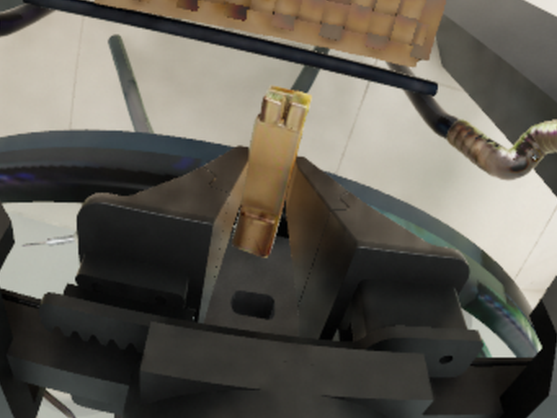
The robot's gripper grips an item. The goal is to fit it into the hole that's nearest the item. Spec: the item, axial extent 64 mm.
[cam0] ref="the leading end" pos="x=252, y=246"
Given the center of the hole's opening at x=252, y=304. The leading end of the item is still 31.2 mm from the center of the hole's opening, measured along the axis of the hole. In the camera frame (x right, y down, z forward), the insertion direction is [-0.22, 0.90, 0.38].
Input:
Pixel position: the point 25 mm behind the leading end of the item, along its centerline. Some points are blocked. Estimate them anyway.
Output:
x=264, y=194

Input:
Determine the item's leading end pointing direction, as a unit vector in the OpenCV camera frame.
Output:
[-0.22, 0.86, 0.46]

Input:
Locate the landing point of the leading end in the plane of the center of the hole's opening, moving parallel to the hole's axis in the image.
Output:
x=238, y=303

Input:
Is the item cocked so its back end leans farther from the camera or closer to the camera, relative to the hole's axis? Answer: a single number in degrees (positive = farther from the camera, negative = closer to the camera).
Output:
-5

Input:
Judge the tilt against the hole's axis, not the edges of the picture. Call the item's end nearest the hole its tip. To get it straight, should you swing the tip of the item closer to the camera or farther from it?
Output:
closer

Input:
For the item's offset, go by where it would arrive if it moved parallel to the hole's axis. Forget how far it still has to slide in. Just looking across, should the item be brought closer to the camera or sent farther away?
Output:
farther away

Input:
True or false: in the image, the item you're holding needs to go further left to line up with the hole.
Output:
False

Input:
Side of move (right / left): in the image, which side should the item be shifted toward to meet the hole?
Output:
Right
